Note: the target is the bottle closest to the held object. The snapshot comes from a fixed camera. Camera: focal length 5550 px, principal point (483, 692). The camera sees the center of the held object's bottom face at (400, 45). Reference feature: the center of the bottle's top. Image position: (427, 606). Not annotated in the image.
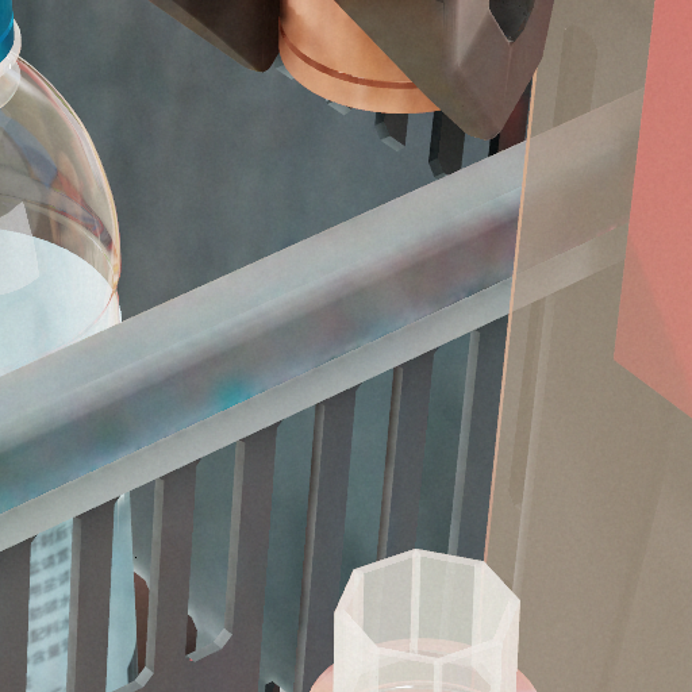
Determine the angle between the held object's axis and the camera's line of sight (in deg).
57°

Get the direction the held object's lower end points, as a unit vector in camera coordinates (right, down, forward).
[-0.02, 0.77, 0.64]

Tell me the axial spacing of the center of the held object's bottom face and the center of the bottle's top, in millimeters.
83.1 mm

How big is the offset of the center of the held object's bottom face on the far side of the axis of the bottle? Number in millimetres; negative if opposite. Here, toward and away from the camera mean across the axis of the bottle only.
5.4

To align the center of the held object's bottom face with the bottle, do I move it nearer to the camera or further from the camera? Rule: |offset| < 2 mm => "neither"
nearer
